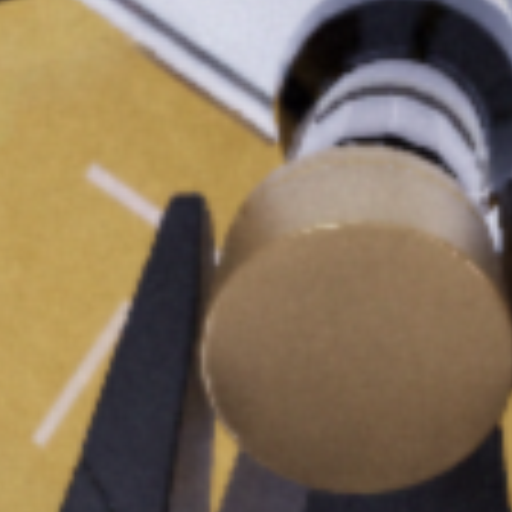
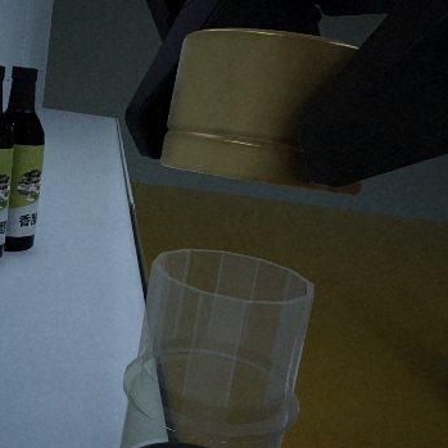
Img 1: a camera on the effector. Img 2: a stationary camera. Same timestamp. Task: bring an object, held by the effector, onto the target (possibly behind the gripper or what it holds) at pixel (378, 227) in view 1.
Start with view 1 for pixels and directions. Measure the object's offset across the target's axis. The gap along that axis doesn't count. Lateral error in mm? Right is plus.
-1.5 mm
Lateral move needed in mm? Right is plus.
1.5 mm
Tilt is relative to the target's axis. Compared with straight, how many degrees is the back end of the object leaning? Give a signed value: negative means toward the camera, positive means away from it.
+4°
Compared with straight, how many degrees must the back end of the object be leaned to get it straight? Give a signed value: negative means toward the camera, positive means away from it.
-4°
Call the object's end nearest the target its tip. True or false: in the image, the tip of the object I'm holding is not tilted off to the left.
False
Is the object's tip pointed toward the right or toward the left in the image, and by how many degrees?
Toward the left, 6°
